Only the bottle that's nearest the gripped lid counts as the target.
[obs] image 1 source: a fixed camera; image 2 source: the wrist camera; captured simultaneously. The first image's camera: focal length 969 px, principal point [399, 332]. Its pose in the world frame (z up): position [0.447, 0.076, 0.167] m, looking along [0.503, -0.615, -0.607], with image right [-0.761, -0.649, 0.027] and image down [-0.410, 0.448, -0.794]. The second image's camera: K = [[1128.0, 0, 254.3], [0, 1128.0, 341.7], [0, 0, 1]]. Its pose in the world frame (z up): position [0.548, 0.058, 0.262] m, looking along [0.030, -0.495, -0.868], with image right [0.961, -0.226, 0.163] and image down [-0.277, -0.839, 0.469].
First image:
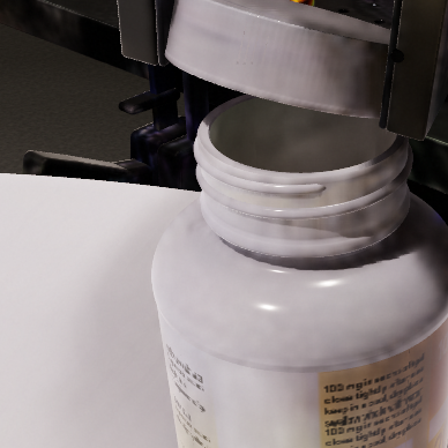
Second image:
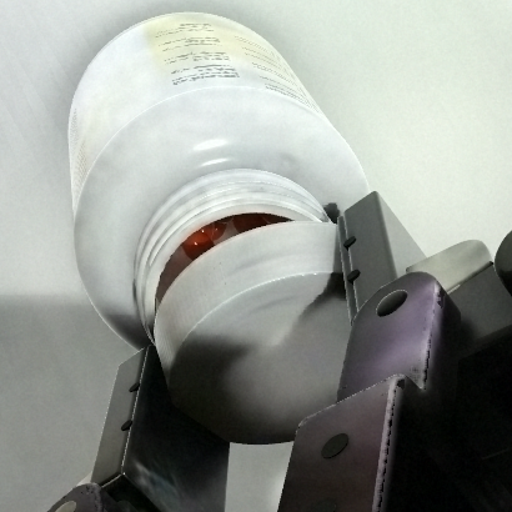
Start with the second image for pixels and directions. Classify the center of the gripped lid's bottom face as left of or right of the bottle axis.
Right
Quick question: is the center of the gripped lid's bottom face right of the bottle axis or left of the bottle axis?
Right
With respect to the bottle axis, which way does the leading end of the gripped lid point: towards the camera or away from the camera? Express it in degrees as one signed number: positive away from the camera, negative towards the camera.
-19.6
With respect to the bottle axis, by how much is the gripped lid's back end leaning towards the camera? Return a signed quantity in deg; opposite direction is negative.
-19.6
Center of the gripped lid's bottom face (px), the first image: [287, 82]
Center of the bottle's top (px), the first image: [303, 128]
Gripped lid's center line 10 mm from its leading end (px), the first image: [300, 20]
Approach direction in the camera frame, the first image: [-0.03, 0.79, 0.61]
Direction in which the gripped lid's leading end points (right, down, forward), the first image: [-0.24, 0.90, 0.36]
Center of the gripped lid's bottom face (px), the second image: [276, 314]
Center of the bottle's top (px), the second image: [249, 301]
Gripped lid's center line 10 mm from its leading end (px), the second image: [292, 360]
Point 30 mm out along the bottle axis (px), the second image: [282, 393]
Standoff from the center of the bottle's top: 7.0 mm
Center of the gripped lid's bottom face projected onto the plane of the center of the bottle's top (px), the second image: [269, 295]
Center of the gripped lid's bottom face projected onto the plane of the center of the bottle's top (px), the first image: [289, 121]
